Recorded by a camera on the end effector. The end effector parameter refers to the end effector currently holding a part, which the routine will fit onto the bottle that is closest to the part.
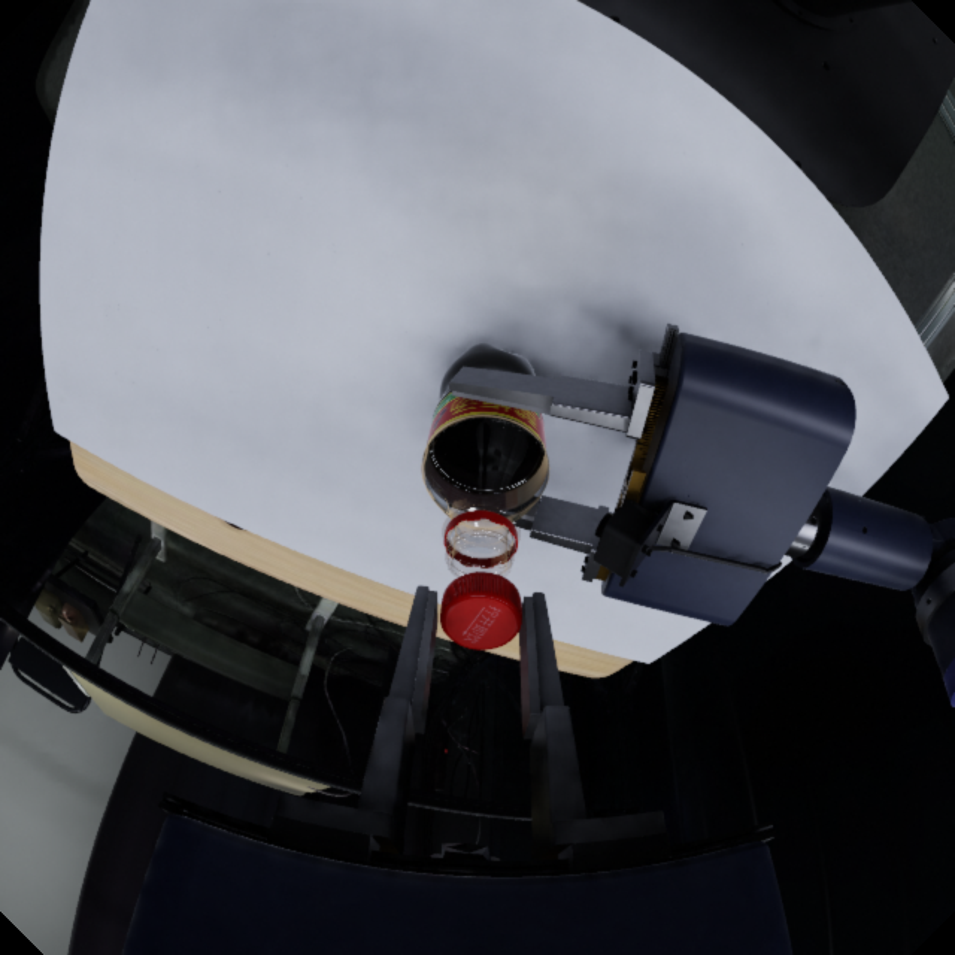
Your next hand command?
Swing the part's tail end 15° away from the viewer, pivoting on its leading end. Move the part 1.7 mm to the left and 5.7 mm toward the viewer. Then slide it straight on.
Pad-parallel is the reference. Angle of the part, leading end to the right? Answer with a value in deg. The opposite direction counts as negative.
0
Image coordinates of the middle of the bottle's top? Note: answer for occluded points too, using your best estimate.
(479, 566)
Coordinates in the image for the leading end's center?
(481, 602)
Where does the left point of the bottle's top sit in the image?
(446, 564)
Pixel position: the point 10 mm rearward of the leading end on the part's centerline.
(481, 620)
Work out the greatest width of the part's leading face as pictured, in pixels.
79
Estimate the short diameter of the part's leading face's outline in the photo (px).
59
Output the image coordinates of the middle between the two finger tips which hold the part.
(479, 608)
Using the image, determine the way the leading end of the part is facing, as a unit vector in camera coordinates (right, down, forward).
[0.03, -0.42, 0.91]
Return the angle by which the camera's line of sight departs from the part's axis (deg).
41
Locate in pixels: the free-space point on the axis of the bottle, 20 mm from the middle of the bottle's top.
(476, 608)
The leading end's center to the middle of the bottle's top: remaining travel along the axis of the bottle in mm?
13.1 mm
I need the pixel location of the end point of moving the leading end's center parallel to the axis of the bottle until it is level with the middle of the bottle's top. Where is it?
(483, 575)
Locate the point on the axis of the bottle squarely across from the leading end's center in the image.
(477, 593)
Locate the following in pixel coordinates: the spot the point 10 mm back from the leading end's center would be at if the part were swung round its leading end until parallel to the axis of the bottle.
(480, 624)
